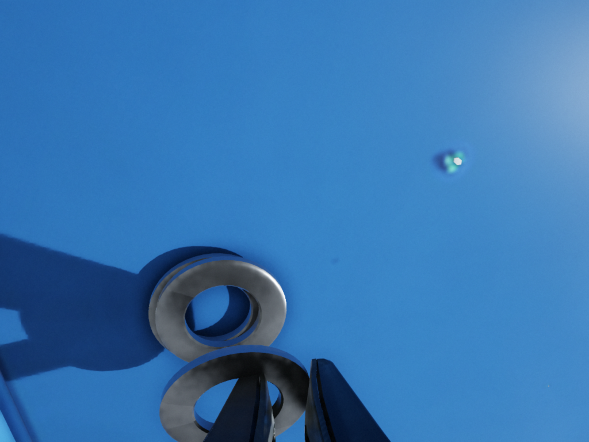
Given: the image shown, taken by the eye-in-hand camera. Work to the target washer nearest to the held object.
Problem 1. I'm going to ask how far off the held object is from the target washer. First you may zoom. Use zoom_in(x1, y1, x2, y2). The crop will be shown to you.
zoom_in(70, 162, 350, 442)
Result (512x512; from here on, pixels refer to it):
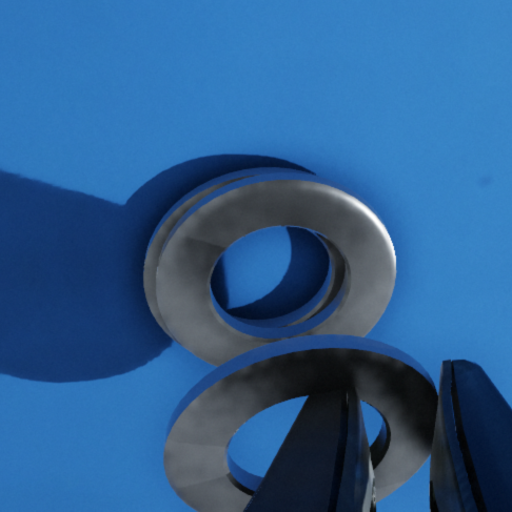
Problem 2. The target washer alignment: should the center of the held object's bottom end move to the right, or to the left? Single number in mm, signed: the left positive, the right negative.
0.6
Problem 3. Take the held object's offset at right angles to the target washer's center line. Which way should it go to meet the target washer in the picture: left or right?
Left
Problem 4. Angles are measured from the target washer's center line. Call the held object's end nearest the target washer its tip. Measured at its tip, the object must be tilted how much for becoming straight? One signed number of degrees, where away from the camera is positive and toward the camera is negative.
+7.4°
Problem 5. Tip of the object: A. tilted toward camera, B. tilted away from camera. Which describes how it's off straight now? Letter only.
A
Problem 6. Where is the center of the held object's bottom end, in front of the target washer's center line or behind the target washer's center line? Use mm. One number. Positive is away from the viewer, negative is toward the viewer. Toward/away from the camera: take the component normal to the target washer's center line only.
5.9
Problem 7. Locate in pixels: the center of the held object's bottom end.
(305, 428)
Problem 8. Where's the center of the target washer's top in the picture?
(280, 286)
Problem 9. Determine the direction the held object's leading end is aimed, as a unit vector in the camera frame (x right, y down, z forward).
[-0.22, -0.54, 0.81]
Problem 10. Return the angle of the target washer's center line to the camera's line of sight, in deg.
37.2
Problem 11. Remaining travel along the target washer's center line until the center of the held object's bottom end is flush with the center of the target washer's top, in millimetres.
18.2 mm
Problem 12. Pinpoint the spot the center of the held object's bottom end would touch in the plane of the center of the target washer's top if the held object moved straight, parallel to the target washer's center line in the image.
(290, 322)
